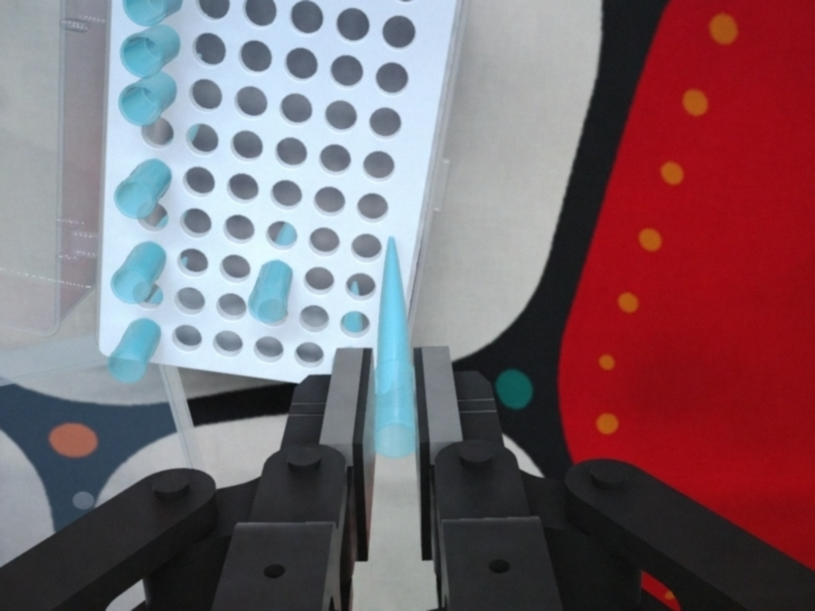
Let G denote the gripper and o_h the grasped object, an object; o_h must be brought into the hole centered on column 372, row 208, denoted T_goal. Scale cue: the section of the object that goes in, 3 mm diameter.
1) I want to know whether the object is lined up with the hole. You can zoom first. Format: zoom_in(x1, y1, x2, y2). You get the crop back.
zoom_in(320, 160, 500, 340)
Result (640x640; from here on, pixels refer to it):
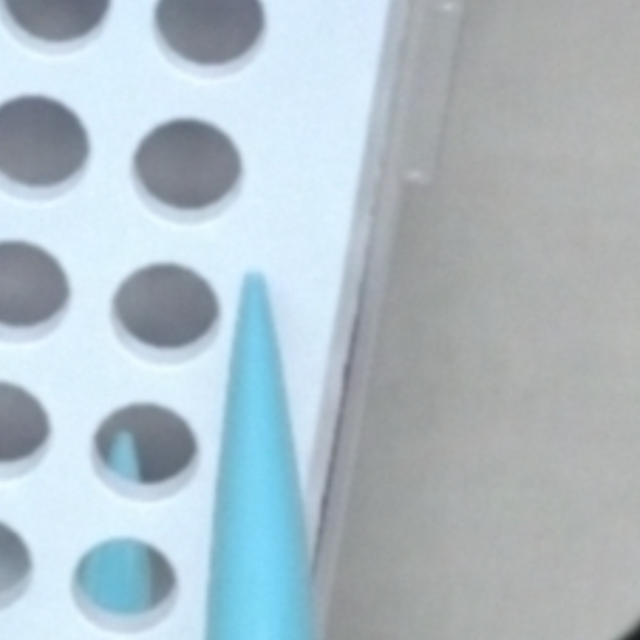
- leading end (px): [254, 279]
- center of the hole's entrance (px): [186, 173]
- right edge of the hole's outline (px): [242, 177]
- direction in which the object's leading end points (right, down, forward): [-0.02, -0.58, 0.81]
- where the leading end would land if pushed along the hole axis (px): [254, 267]
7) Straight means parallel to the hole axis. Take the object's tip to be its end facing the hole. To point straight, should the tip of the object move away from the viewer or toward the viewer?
away
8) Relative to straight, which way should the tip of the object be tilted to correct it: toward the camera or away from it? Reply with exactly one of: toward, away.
away
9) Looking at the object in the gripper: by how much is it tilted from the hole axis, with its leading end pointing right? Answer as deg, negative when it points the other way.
-2
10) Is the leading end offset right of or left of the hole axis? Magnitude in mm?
right, 5 mm
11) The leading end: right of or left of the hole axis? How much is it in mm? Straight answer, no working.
right, 5 mm
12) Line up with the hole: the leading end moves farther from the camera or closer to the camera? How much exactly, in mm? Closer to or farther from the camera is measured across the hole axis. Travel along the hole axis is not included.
closer, 6 mm
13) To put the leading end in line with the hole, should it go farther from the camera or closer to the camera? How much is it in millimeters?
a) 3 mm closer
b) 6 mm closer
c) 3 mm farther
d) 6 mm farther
b
